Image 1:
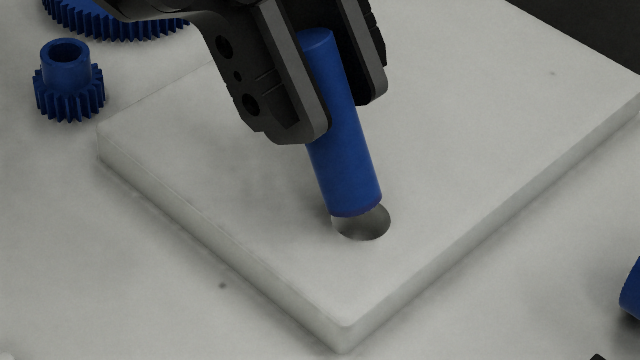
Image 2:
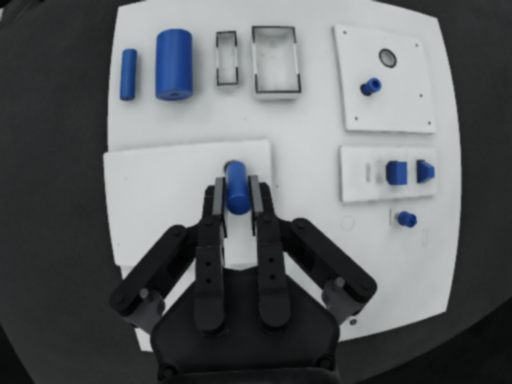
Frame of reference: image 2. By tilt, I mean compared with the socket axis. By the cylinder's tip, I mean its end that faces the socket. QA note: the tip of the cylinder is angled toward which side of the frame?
Left
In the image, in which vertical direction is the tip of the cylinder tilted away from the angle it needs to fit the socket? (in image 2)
Up
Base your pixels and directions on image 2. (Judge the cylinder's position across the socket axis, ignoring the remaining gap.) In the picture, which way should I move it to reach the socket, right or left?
left
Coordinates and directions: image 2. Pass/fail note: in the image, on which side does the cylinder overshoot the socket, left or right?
Right
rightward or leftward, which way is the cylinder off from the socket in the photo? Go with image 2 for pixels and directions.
rightward
